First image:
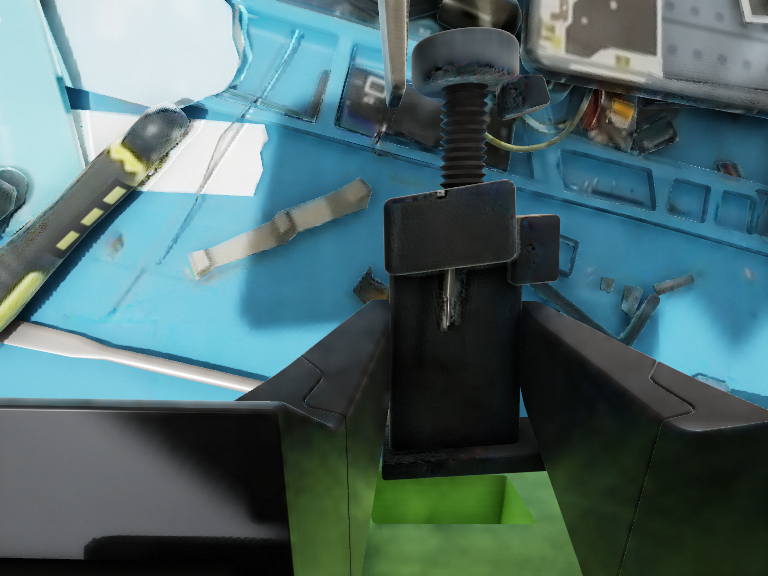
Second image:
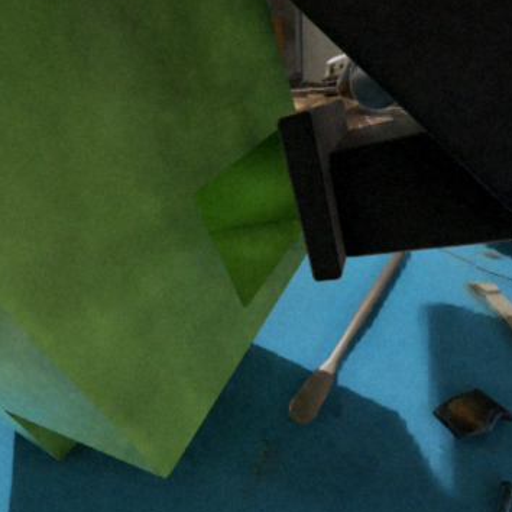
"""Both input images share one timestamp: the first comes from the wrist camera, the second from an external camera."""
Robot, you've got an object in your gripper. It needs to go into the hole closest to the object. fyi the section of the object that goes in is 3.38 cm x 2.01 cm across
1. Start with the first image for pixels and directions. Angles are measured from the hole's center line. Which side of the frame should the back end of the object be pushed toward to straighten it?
Right

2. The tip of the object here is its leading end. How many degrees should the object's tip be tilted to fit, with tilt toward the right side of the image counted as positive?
-8°

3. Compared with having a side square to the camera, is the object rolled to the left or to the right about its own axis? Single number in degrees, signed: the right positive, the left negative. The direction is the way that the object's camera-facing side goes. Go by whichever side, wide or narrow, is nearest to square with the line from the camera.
7

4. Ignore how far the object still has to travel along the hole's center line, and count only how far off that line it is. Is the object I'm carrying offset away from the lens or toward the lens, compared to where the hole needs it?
It's offset toward the lens.

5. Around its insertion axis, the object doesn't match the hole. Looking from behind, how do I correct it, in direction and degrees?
Counter-clockwise by 7°

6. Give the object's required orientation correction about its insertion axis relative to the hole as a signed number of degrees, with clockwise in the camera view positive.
-7°

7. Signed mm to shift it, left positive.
2 mm
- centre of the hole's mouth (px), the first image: (446, 496)
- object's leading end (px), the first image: (463, 454)
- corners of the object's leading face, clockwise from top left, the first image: (382, 437), (531, 431), (559, 475), (381, 482)
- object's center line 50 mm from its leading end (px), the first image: (456, 213)
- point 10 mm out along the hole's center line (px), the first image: (451, 454)
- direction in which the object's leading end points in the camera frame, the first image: [0.05, 0.99, 0.14]
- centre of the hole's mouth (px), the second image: (267, 206)
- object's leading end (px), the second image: (320, 176)
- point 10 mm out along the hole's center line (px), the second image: (318, 197)
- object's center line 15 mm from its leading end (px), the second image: (427, 151)
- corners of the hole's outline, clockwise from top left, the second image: (187, 188), (285, 124), (311, 216), (244, 310)
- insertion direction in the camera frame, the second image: [-0.85, 0.02, 0.53]
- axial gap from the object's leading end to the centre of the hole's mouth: 12 mm
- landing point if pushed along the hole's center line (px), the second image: (257, 190)
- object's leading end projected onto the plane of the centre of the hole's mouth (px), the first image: (456, 506)

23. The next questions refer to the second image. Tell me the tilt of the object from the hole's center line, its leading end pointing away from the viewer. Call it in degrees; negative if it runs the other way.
-8
